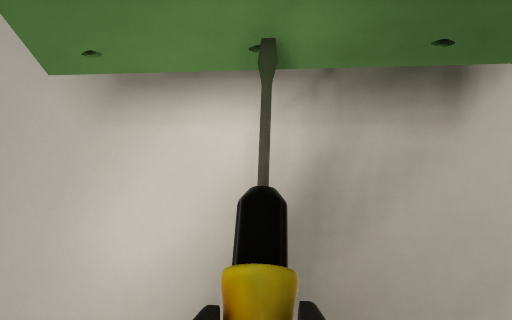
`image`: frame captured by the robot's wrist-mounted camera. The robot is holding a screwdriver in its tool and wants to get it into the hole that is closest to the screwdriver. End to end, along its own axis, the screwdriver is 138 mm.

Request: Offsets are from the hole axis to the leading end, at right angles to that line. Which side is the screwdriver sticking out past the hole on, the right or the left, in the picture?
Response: right
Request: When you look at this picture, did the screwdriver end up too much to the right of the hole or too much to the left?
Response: right
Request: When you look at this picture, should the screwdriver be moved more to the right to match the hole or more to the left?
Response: left
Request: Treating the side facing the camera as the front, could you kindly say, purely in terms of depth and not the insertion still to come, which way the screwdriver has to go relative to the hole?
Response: Toward the back
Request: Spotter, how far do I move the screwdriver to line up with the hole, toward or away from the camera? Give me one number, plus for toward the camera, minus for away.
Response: -7 mm
